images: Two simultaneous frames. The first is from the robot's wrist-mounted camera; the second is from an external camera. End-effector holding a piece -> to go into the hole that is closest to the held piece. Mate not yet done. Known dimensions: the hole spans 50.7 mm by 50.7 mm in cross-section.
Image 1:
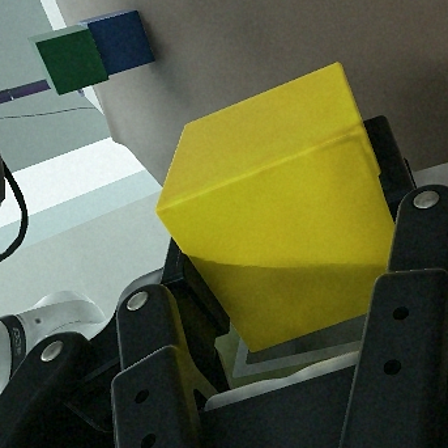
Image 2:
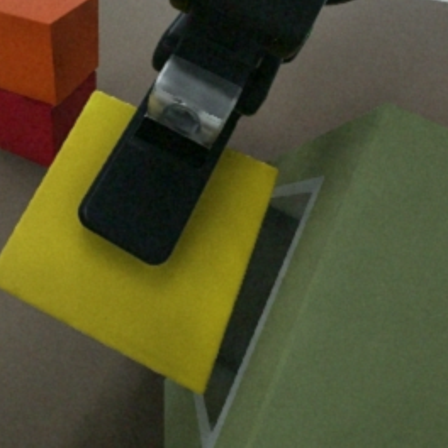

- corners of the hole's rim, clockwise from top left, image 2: [258, 199], [312, 191], [211, 435], [192, 347]

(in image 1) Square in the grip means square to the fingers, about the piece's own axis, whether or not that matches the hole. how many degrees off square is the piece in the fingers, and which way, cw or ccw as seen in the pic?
2° ccw

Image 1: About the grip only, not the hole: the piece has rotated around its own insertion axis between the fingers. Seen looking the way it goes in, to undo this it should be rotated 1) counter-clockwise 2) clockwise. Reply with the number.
2
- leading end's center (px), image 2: [223, 272]
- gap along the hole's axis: 5 mm

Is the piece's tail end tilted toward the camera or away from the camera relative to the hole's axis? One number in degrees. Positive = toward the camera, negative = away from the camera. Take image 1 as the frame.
-3
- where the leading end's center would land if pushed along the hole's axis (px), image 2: [242, 282]
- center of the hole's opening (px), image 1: [333, 280]
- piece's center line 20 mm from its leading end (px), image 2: [155, 239]
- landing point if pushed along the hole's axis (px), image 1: [334, 280]
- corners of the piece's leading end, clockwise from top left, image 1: [255, 249], [390, 198], [426, 294], [251, 355]
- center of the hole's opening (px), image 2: [241, 284]
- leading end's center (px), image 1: [328, 268]

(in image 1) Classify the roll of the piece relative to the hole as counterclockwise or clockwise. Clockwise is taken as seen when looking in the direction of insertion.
counterclockwise
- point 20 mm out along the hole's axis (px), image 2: [173, 246]

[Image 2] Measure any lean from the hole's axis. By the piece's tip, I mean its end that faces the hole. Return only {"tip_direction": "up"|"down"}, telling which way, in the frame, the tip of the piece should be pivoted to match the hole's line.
{"tip_direction": "down"}
